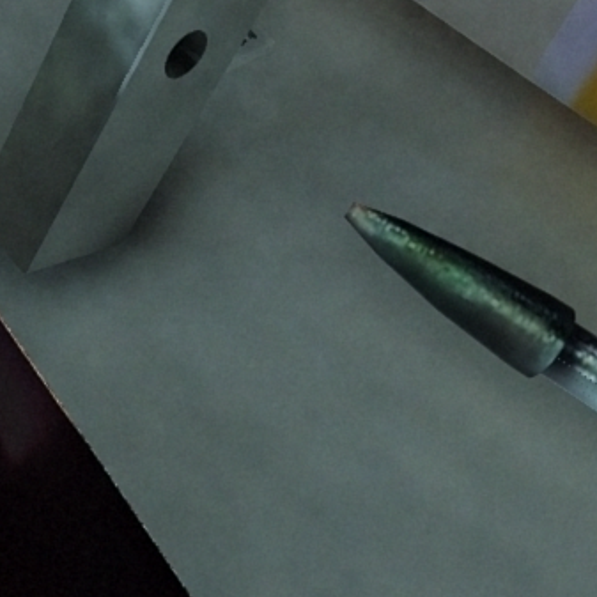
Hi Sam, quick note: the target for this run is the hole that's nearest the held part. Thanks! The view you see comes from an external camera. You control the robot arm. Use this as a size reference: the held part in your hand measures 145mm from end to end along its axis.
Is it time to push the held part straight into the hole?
No. Tilt the held part's back end 9° down in the image and 9° towards the camera, pivoting on its leading end. Move the held part 1.2 mm up in the image and 1.5 mm towards the camera. Then guide it straight in.

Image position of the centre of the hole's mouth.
(186, 54)

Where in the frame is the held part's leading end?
(348, 209)

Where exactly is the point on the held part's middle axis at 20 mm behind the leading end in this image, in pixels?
(484, 297)

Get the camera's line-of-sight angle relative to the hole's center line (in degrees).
59°

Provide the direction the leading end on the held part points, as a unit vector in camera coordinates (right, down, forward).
[-0.83, -0.53, 0.17]

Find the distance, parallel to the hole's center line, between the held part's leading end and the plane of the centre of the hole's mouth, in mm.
32.5 mm

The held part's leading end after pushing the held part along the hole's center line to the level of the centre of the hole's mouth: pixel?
(184, 64)
